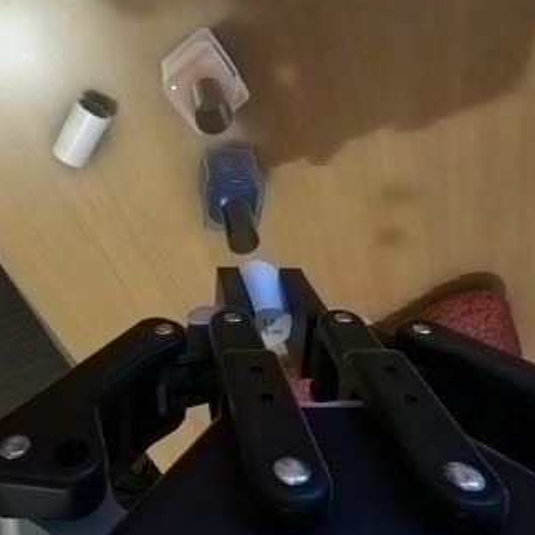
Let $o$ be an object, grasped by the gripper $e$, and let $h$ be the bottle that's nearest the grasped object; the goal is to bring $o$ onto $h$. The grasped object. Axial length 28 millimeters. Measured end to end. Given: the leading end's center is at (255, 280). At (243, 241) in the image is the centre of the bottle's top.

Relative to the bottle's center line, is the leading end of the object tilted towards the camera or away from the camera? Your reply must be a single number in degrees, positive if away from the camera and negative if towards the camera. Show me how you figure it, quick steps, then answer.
If it were straight, the object would be seen about 40° from end-on
It's seen about 35° from end-on
Its rear end leans 40 - 35 = 5° towards the camera, so its leading end points away from the camera
So: 5
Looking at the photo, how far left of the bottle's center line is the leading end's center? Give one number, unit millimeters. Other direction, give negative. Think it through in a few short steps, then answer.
Leading end at (255, 280), bottle at (243, 241)
Gap along the axis ≈ 23.4 mm
Pushed straight on, it lands at (245, 244)
Its miss has a component of 0.8 px right
Scale that way ≈ 2.47 px/mm
Offset = 0.8 / 2.47 = 0.3 mm
So: -0.3
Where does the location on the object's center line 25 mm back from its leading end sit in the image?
(266, 323)
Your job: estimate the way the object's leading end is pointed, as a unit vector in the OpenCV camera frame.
[-0.01, -0.50, 0.87]
